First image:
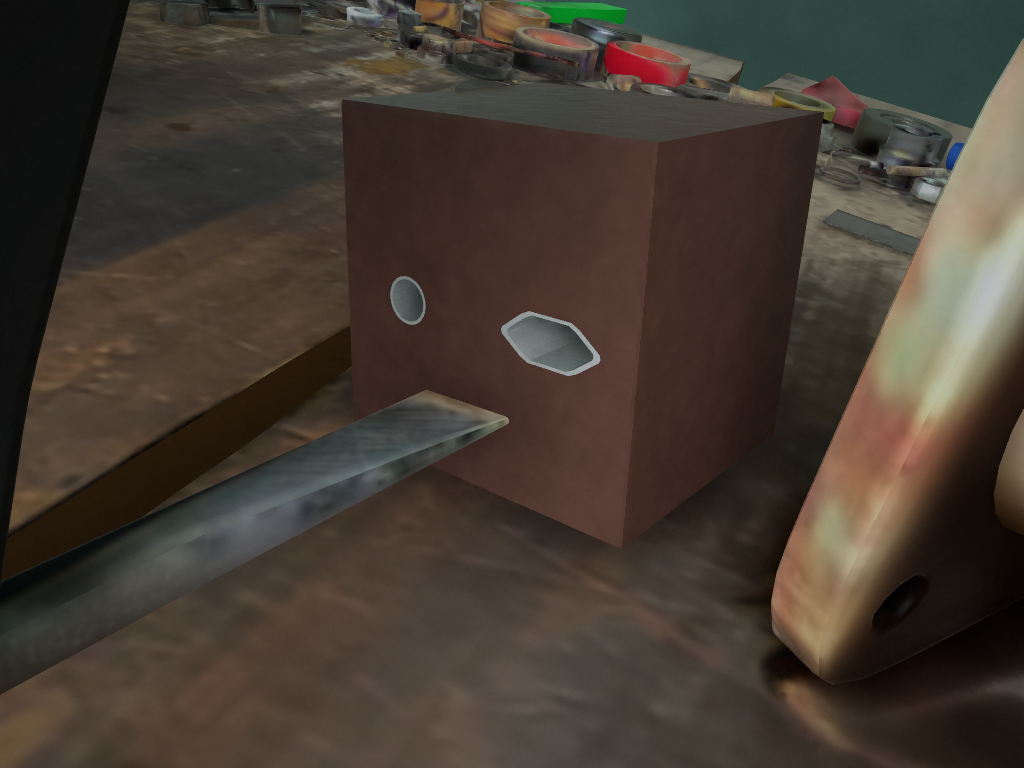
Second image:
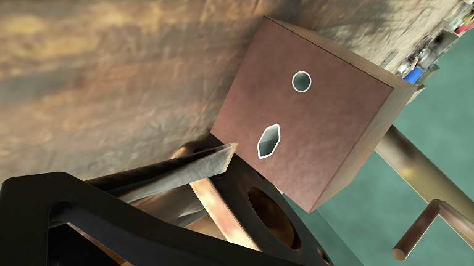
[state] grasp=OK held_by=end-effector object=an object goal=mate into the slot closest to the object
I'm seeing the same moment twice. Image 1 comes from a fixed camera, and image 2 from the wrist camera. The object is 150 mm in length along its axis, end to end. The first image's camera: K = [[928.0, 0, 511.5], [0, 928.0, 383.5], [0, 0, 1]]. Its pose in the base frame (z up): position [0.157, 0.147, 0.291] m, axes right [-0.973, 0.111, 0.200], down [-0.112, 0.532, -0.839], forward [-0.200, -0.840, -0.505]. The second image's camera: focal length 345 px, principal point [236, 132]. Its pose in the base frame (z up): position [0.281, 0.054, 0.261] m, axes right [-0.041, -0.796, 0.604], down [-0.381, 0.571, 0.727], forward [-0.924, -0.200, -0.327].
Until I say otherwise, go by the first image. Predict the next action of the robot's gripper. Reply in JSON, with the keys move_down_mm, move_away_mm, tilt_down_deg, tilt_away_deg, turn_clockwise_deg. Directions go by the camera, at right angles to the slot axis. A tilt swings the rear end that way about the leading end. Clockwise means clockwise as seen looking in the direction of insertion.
{"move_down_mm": -3.9, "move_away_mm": 3.4, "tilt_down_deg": -1, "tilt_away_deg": 0, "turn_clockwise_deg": 0}
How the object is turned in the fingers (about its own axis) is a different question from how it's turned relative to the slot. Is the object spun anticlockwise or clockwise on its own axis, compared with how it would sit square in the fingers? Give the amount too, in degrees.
Clockwise, 1 degree
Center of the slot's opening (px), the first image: [548, 343]
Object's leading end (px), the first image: [465, 406]
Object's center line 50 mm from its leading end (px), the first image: [166, 554]
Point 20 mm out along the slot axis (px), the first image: [471, 375]
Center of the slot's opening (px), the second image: [268, 141]
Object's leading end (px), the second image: [230, 157]
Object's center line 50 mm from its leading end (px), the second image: [137, 183]
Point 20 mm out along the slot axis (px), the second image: [246, 147]
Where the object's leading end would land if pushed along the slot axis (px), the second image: [262, 148]
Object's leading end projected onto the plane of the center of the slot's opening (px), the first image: [571, 358]
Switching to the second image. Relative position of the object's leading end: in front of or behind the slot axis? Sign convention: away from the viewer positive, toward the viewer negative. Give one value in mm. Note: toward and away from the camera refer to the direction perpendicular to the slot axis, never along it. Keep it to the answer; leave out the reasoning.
5
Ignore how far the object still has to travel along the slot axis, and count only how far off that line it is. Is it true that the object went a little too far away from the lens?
Yes
